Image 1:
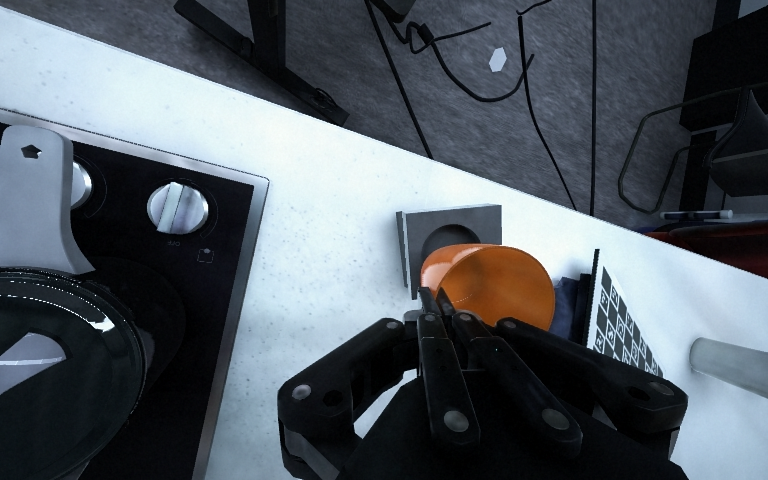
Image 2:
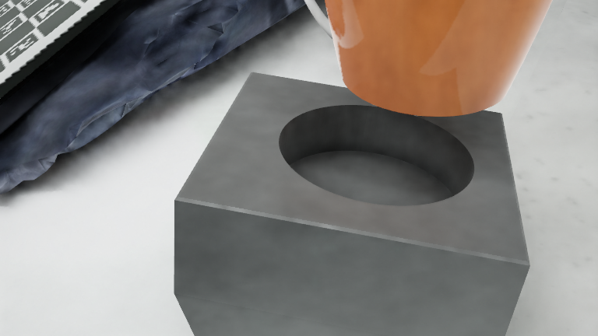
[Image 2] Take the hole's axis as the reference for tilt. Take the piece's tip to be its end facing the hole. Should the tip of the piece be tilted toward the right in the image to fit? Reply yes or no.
no
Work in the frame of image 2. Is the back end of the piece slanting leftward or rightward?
It slants leftward.
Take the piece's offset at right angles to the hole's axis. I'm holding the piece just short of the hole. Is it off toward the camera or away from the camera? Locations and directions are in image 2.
It's off away from the camera.
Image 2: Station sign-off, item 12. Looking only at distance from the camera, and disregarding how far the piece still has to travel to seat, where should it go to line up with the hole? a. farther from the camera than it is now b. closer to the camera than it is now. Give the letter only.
b
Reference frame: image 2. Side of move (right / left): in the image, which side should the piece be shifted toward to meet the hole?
Left
